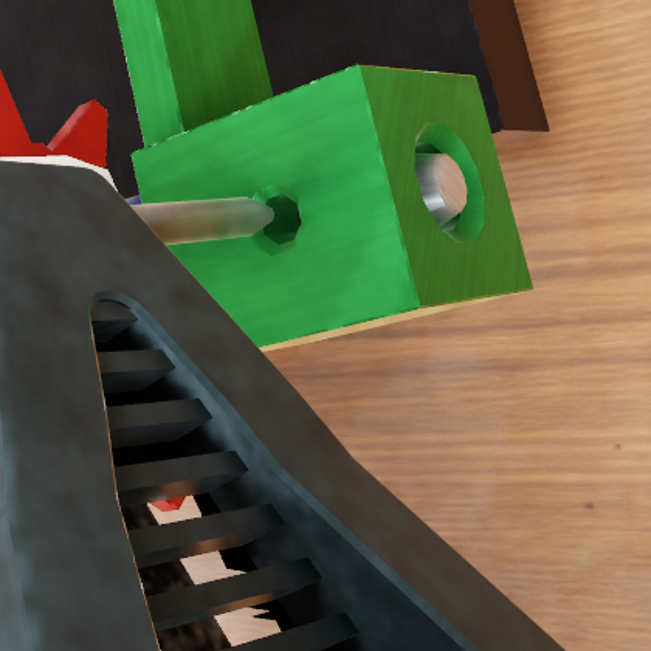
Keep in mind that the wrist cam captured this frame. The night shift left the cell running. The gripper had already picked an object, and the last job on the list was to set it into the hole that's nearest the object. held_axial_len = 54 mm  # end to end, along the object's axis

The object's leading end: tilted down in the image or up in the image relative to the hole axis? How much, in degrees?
Up, 1°
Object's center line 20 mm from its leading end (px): (157, 224)
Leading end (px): (269, 214)
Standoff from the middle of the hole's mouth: 1.1 mm
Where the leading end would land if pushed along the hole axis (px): (274, 214)
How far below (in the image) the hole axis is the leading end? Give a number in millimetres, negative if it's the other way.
-0.6
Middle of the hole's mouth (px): (274, 219)
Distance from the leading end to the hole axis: 0.6 mm
